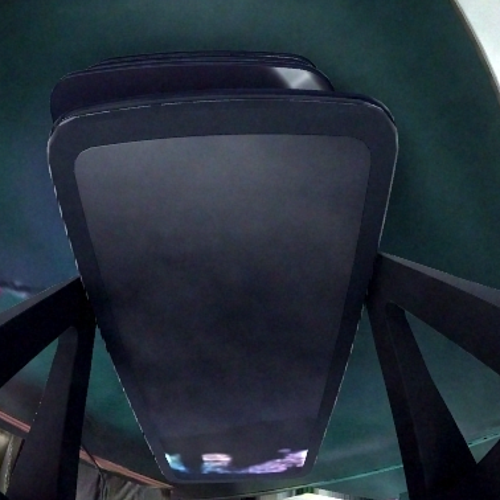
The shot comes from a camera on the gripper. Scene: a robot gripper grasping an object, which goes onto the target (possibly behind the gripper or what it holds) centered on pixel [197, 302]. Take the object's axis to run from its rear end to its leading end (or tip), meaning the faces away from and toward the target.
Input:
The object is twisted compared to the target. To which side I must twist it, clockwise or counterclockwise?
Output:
Clockwise
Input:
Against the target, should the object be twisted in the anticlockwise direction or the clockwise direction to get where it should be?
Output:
clockwise
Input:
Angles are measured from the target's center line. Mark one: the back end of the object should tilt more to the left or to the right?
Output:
left
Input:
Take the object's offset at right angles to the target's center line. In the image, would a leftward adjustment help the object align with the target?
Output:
Yes
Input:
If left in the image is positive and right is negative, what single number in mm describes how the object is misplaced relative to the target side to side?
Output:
-15 mm
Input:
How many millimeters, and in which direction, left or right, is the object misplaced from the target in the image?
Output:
15 mm, right
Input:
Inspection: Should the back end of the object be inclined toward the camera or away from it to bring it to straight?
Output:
The back end should be inclined 8° away from the camera.
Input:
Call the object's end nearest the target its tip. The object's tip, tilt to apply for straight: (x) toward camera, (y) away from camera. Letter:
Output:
x
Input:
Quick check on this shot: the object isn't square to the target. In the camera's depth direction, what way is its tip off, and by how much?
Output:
Away from the camera, 8°
